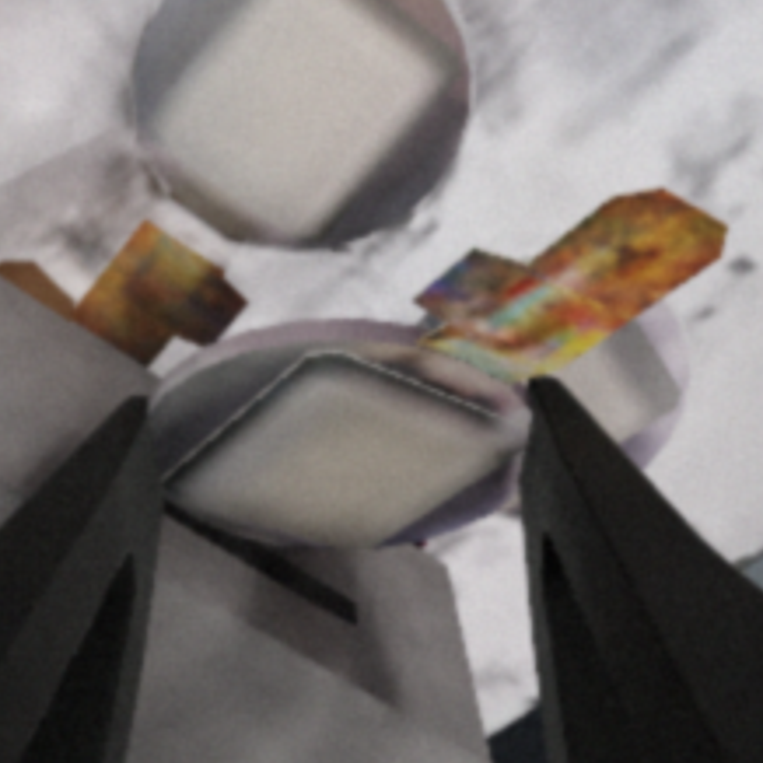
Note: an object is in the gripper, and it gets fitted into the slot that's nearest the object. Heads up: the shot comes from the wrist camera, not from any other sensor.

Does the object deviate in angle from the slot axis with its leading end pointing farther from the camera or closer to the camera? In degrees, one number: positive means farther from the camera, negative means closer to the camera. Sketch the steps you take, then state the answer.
If it were straight, the object would be seen about 59° from end-on
It's seen about 36° from end-on
Its back end leans 59 - 36 = 23° closer to the camera, so its leading end points farther from the camera
So: +23
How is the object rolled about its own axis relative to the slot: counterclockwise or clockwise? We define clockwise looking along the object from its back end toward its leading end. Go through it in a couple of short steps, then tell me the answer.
Across its leading end, its midline runs from (185, 510) to (296, 542)
Matched to the slot, that would run from (188, 498) to (294, 553)
So it's rolled about 11° counterclockwise
So: counterclockwise
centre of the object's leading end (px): (242, 526)
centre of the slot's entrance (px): (231, 540)
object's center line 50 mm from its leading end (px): (520, 318)
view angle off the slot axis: 58 degrees
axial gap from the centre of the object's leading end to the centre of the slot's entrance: 2.2 mm
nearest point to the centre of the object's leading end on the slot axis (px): (243, 527)
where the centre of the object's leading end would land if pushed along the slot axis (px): (230, 539)
